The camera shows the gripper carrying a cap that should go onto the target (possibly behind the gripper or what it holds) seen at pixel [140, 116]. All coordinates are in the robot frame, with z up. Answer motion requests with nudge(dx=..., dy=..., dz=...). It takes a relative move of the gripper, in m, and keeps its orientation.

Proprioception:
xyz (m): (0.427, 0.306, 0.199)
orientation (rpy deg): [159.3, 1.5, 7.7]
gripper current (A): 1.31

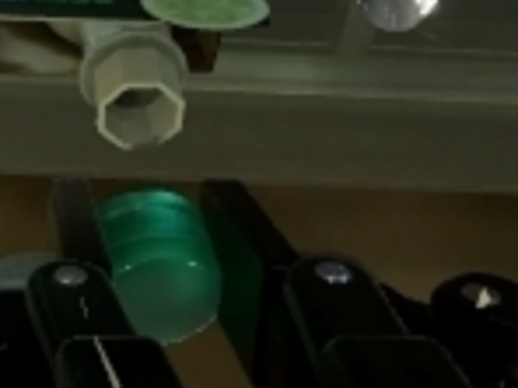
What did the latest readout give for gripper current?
1.31 A
